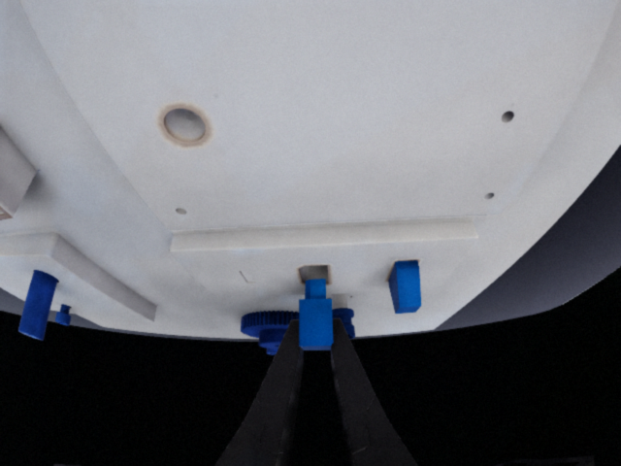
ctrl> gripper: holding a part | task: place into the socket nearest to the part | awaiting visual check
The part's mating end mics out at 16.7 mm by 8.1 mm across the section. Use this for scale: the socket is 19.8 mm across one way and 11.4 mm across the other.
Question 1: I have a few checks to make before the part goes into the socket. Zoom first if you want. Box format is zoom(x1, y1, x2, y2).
zoom(240, 260, 380, 400)
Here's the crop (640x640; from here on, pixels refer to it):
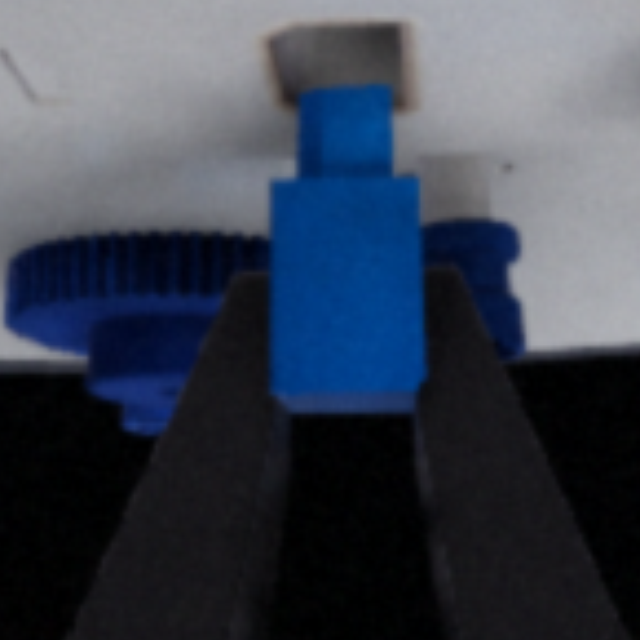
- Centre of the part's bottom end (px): [343, 114]
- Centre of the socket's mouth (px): [339, 72]
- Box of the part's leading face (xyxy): [298, 85, 391, 139]
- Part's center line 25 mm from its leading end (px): [348, 394]
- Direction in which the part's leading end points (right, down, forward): [-0.01, -0.89, 0.45]
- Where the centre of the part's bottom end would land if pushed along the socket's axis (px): [343, 73]

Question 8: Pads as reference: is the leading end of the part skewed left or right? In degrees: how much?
0 degrees

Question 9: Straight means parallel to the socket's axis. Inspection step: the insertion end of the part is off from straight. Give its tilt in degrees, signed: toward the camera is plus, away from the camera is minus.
4°

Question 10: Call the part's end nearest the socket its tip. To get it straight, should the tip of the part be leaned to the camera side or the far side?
Lean it 4° to the far side.

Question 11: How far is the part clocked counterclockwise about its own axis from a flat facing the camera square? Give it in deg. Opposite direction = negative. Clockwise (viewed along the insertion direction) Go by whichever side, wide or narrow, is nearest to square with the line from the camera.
-1

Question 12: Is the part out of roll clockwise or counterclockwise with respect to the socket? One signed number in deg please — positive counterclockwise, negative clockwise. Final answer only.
-4
